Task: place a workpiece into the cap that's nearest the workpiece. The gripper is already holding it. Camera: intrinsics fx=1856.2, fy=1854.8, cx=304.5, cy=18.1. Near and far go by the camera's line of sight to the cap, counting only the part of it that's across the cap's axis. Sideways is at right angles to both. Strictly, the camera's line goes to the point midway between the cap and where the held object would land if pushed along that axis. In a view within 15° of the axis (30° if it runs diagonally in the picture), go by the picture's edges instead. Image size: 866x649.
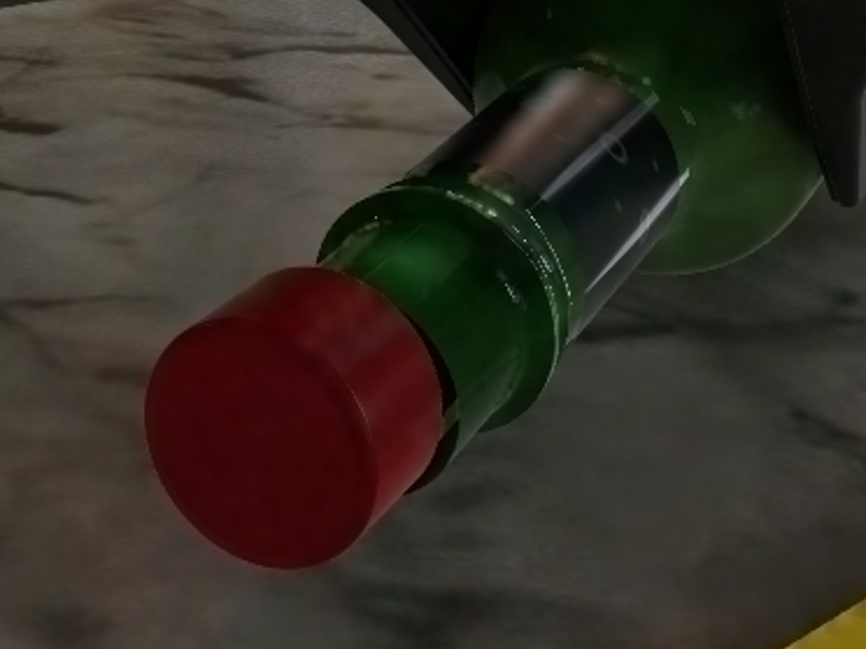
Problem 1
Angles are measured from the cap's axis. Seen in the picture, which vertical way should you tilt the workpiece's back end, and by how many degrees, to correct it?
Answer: Down, 2.3°
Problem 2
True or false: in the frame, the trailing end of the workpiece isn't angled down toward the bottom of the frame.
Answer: True
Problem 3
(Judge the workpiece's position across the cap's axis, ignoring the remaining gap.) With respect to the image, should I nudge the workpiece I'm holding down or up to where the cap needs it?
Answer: up
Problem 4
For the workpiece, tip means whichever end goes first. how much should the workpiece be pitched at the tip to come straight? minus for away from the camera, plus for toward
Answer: +3.6°
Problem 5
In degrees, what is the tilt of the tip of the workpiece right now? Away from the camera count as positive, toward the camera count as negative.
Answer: +3.6°
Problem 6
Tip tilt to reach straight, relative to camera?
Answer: 3.6° toward the camera.
